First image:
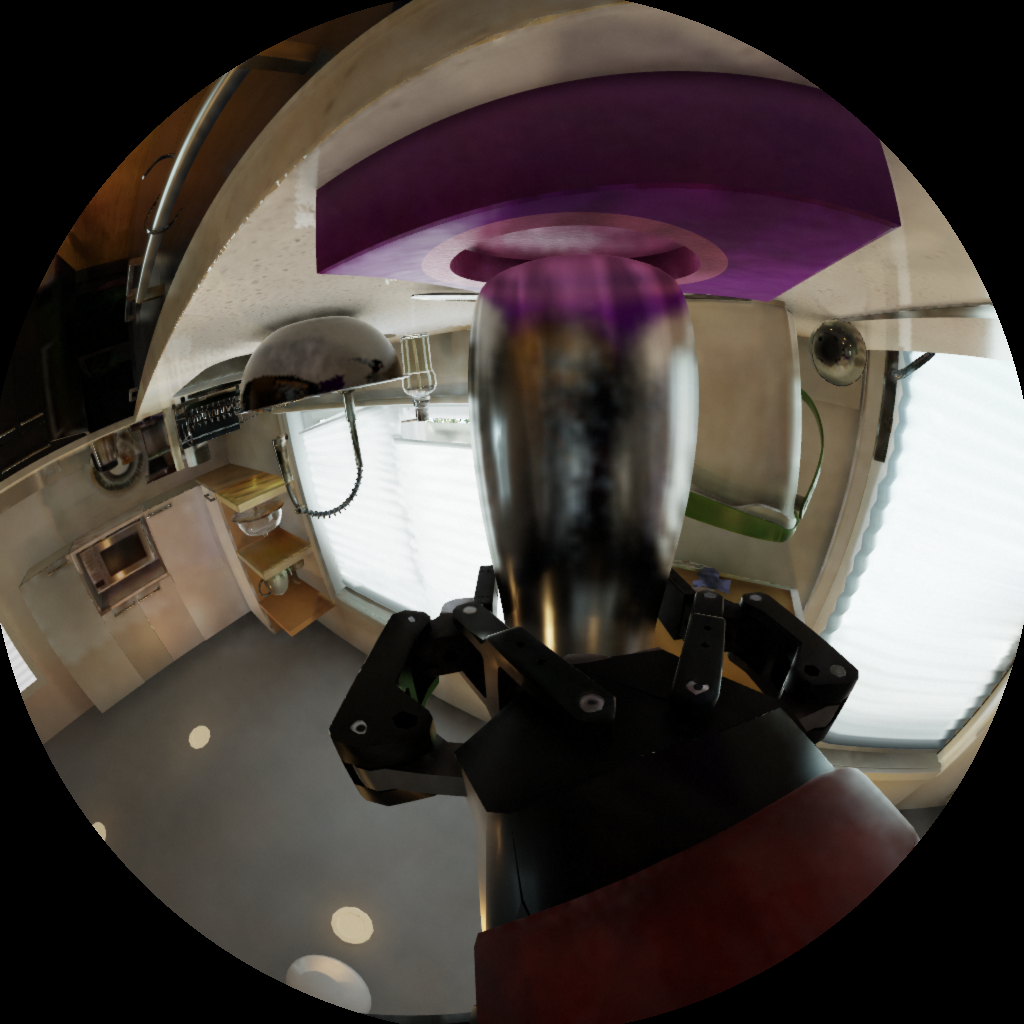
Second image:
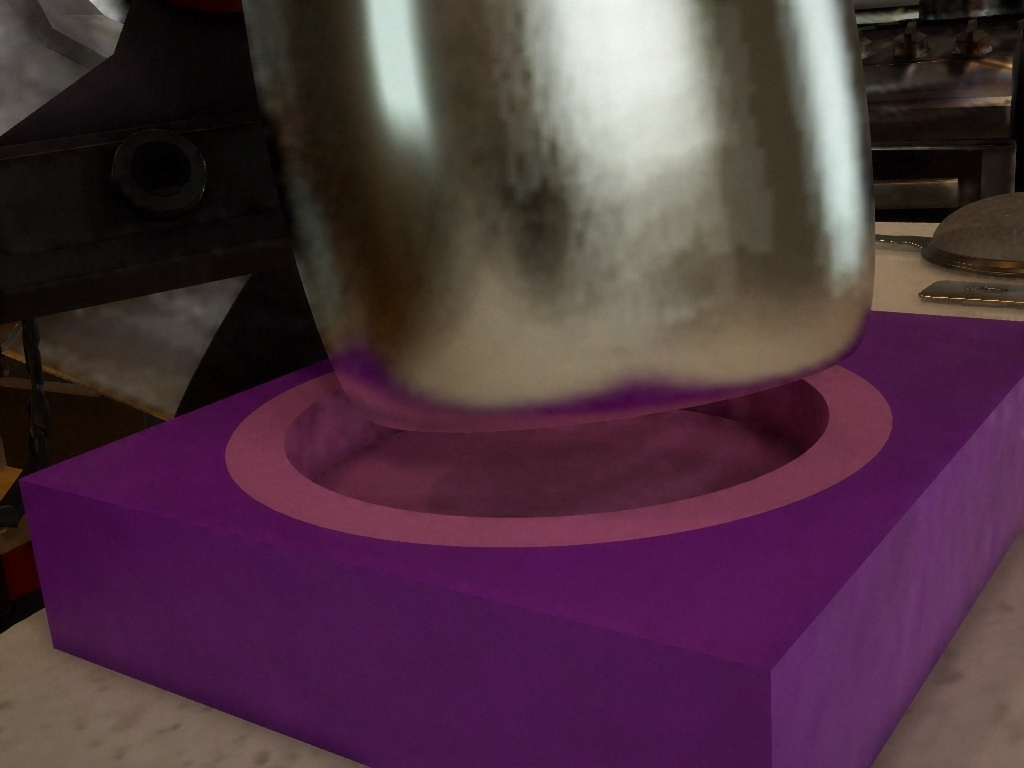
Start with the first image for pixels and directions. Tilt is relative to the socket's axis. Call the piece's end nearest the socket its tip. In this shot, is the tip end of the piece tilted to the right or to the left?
It's tilted to the left.

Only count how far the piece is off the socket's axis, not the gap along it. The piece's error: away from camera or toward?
Away from the camera.

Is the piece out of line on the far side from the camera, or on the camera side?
On the far side from the camera, 12.3 mm.

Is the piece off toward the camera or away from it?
away

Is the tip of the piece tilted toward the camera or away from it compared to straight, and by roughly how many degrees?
Away from the camera, 9°

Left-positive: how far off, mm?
-0.8 mm

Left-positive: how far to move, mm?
0.8 mm

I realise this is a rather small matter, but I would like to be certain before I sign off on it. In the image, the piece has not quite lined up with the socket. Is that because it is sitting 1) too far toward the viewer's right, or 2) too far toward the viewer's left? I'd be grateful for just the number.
1
